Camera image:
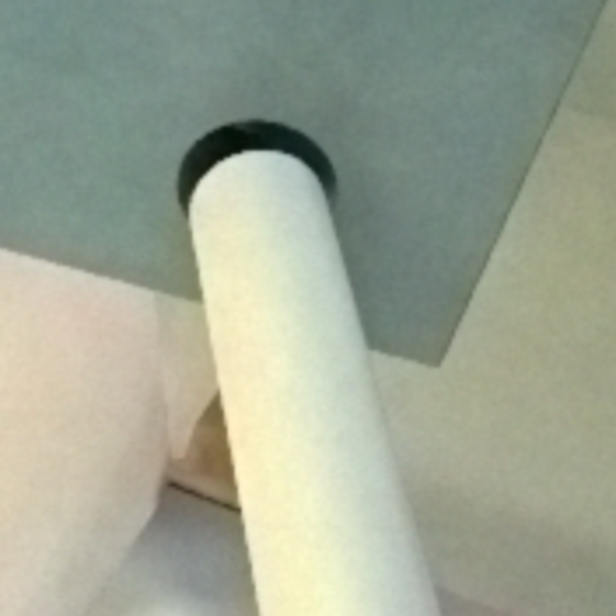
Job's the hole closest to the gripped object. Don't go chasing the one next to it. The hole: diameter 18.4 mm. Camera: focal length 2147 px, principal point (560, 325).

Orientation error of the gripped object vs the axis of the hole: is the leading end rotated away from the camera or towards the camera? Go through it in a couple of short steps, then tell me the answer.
Leading end at (257, 207)
50 mm back along its center line: (324, 488)
If it were straight, that would be at (228, 510)
The difference has a component of 24.0 px towards the camera
At about 8.21 px/mm, that's 24.0 / 8.21 = 2.9 mm
Its back end leans asin(2.9 / 50) = 3° that way, so its leading end points away from the camera
Answer: Away

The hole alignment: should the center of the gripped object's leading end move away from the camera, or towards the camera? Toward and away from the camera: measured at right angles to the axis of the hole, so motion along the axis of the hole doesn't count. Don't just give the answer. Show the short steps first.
Leading end at (257, 207), hole at (257, 189)
Gap along the axis ≈ 7.4 mm
Pushed straight in, it lands at (261, 171)
Its miss has a component of 18.1 px towards the camera
Scale that way ≈ 7.4 px/mm
Offset = 18.1 / 7.4 = 2.4 mm
Answer: Away

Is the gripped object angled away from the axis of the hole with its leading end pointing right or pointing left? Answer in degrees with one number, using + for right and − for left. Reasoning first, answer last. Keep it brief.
Leading end at (257, 207)
50 mm back along its center line: (324, 488)
If it were straight, that would be at (228, 510)
The difference has a component of 93.7 px right
At about 10.99 px/mm, that's 93.7 / 10.99 = 8.5 mm
Its back end leans asin(8.5 / 50) = 10° that way, so its leading end points left
Answer: -10
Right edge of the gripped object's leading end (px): (325, 209)
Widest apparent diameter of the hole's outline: 161 px
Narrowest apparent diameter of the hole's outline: 135 px
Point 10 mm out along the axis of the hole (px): (252, 239)
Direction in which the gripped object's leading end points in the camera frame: [-0.24, -0.56, 0.80]
